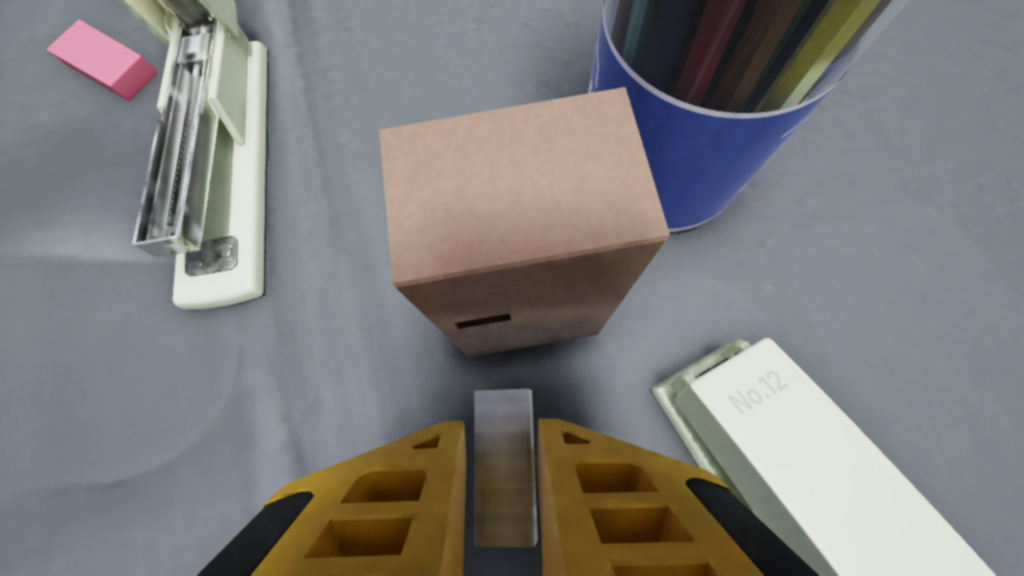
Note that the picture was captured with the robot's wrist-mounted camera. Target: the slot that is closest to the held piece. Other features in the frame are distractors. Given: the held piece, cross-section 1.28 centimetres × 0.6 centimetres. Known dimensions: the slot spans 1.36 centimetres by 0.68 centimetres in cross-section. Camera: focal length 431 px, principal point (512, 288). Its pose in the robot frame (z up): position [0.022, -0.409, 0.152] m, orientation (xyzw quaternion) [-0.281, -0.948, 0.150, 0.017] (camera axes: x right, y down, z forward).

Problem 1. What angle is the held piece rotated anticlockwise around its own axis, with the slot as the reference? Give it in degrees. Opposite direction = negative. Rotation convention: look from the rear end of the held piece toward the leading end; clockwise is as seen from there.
6
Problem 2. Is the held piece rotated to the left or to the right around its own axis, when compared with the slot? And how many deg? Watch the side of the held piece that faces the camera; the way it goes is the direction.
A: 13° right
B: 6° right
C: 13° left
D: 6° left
D
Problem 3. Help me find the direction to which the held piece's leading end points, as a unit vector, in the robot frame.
[-0.52, -0.86, -0.01]
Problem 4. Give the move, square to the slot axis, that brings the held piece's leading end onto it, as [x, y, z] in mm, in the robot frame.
[2.0, -0.9, 0.5]
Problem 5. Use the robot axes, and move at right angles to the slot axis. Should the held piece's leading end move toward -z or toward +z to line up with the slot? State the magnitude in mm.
+z, 0.5 mm
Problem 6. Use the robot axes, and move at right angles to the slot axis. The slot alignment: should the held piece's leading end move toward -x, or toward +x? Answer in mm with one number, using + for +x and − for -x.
2.0
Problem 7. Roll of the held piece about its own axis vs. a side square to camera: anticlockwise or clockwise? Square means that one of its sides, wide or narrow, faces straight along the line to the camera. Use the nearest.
anticlockwise
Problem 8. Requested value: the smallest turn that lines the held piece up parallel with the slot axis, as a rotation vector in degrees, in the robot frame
[0, 0, 8]
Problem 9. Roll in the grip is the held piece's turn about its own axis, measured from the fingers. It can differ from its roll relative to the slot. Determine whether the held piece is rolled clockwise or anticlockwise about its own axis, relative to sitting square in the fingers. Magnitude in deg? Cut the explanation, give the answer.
anticlockwise, 11°
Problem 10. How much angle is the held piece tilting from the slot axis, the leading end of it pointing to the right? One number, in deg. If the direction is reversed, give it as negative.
8
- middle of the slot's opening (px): (483, 321)
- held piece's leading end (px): (503, 390)
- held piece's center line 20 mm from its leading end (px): (504, 483)
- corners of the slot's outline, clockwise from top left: (453, 323), (509, 313), (511, 319), (458, 329)
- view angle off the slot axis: 76°
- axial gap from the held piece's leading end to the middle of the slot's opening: 17.1 mm
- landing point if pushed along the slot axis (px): (492, 320)
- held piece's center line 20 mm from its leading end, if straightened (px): (517, 482)
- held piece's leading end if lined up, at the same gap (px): (493, 392)
